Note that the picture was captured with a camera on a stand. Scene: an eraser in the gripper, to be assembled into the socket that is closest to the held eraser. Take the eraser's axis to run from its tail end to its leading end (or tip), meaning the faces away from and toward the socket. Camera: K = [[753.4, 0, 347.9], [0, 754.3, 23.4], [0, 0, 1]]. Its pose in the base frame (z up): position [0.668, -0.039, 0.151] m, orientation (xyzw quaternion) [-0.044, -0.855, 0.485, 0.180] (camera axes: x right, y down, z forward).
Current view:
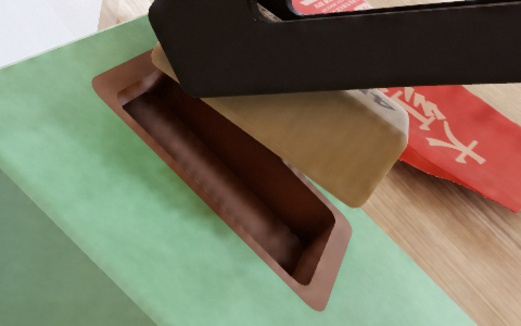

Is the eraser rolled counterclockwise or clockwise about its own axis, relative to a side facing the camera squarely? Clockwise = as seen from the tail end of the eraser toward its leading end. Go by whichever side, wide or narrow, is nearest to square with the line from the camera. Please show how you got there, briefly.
Across its leading end, its midline runs from (169, 53) to (362, 194)
Square to the camera, that would run from (167, 54) to (362, 192)
So it's rolled about 3° clockwise
Final answer: Clockwise
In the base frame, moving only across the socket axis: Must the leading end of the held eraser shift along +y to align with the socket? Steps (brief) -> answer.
Move toward the bottom of the picture ≈ 1.3 mm, along [-0.72, 0.57, -0.41]
Move to the far side ≈ -2.7 mm, along [-0.49, -0.82, -0.28]
y: 1.3 × 0.57 + -2.7 × -0.82 = 3.0 mm
Final answer: Yes
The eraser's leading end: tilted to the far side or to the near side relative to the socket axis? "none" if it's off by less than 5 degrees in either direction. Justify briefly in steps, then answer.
Leading end at (265, 123)
10 mm back along its center line: (300, 73)
If it were straight, that would be at (307, 81)
The difference has a component of 2.9 px to the far side
At about 2.02 px/mm, that's 2.9 / 2.02 = 1.4 mm
Its tail end leans asin(1.4 / 10) = 8° that way, so its leading end points to the near side
Final answer: Near side
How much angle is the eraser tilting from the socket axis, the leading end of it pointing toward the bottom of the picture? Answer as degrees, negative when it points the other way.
10
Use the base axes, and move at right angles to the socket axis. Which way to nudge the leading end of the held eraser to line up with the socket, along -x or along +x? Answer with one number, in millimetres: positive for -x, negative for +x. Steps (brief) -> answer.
Move toward the bottom of the picture ≈ 1.3 mm, along [-0.72, 0.57, -0.41]
Move to the far side ≈ -2.7 mm, along [-0.49, -0.82, -0.28]
x: 1.3 × -0.72 + -2.7 × -0.49 = 0.4 mm
Final answer: -0.4
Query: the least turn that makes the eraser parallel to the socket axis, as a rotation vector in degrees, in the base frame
[-11, -4, -6]
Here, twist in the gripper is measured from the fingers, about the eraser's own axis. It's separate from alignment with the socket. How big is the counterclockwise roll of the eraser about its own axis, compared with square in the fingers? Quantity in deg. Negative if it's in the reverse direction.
0
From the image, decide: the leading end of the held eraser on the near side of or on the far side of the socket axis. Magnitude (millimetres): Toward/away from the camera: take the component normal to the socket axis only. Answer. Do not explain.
Far side, 2.7 mm
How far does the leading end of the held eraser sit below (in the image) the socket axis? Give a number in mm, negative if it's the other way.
-1.3
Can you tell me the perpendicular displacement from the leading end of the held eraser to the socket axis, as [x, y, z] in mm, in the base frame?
[0.4, 2.9, 0.2]
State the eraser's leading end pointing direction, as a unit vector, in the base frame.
[0.43, 0.21, -0.88]
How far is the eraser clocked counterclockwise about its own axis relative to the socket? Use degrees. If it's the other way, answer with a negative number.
-1
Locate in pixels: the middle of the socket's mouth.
(236, 162)
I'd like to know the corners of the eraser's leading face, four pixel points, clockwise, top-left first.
(142, 60), (191, 47), (367, 175), (356, 217)
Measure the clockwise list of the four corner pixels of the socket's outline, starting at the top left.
(111, 96), (179, 58), (337, 217), (306, 291)
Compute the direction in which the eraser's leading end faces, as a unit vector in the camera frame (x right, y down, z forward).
[-0.58, 0.81, 0.08]
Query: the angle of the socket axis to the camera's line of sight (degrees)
63 degrees
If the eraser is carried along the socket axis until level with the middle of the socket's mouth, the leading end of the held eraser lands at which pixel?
(236, 152)
